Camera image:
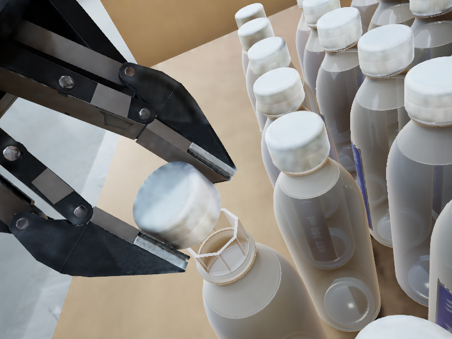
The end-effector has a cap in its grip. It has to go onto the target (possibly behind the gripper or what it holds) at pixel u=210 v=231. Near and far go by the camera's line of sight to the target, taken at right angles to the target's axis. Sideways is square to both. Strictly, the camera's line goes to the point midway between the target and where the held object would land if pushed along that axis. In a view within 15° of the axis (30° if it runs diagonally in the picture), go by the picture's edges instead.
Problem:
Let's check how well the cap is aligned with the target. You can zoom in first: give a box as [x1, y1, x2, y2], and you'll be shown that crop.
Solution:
[140, 130, 300, 290]
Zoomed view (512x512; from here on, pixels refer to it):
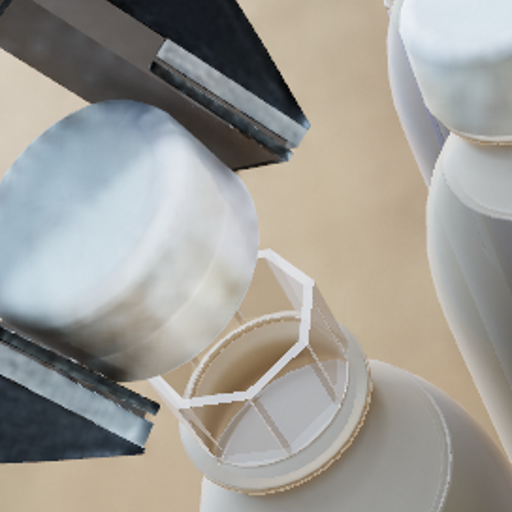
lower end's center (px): (155, 266)
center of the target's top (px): (225, 324)
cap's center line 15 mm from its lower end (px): (86, 214)
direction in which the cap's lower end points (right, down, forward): [0.48, 0.52, 0.71]

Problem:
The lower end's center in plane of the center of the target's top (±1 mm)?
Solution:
no
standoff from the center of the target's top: 13 mm
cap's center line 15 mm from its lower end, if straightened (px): (102, 191)
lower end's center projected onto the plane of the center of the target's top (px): (195, 324)
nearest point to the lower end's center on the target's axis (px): (186, 265)

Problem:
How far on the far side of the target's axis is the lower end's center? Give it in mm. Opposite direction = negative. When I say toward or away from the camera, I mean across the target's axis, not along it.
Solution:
3

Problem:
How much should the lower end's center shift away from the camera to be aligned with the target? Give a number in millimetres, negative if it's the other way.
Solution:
-3

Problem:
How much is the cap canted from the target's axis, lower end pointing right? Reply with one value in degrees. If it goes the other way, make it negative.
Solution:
12

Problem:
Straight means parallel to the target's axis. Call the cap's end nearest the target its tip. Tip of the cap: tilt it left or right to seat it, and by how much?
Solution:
Left by 12°

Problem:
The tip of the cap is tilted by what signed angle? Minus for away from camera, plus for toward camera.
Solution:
-6°

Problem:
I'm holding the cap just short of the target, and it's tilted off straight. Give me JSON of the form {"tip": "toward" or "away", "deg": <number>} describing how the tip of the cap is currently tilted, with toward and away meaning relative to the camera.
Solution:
{"tip": "away", "deg": 6}

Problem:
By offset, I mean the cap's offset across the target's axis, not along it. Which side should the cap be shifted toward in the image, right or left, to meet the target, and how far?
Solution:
Right, 3 mm

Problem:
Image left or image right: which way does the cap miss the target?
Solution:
Image left
